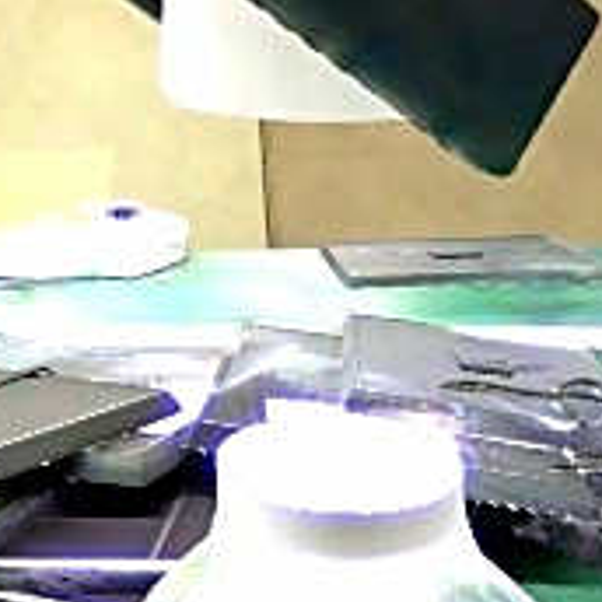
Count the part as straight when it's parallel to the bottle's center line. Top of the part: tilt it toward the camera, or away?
Away

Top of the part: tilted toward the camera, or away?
Toward

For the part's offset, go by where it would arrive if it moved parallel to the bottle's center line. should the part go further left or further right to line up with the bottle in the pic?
further right

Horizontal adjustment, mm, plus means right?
0.7 mm

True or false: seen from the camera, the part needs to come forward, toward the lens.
False

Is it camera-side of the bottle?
Yes.

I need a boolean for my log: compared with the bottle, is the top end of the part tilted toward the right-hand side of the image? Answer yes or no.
yes

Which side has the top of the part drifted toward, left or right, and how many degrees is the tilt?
Right, 4°
